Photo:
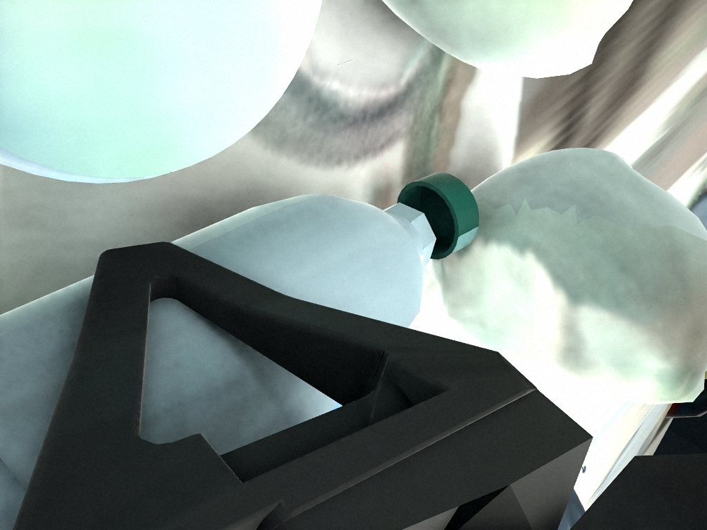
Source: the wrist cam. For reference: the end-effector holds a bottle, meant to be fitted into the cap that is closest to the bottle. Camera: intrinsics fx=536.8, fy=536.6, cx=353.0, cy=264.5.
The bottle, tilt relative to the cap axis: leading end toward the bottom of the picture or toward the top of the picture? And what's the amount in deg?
Up, 5°

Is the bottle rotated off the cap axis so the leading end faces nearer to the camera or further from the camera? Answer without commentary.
Further

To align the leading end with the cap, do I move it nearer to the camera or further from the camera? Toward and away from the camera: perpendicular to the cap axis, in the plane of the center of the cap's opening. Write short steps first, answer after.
Leading end at (403, 236), cap at (425, 221)
Gap along the axis ≈ 11.9 mm
Pushed straight in, it lands at (423, 227)
Its miss has a component of 4.8 px further from the camera
Scale that way ≈ 1.65 px/mm
Offset = 4.8 / 1.65 = 2.9 mm
Final answer: Nearer

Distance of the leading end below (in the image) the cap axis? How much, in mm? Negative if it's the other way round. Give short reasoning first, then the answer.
Leading end at (403, 236), cap at (425, 221)
Gap along the axis ≈ 11.9 mm
Pushed straight in, it lands at (423, 227)
Its miss has a component of 4.4 px toward the bottom of the picture
Scale that way ≈ 2.4 px/mm
Offset = 4.4 / 2.4 = 1.8 mm
Final answer: 1.8

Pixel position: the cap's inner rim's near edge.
(450, 209)

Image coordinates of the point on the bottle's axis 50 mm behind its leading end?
(334, 286)

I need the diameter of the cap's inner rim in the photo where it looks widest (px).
73 px

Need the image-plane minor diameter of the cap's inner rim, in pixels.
50 px

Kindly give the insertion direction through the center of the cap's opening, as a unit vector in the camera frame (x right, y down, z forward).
[0.74, -0.37, 0.56]

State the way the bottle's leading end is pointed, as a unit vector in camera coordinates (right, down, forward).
[0.53, -0.37, 0.76]

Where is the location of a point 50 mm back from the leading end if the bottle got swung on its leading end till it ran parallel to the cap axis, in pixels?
(305, 284)
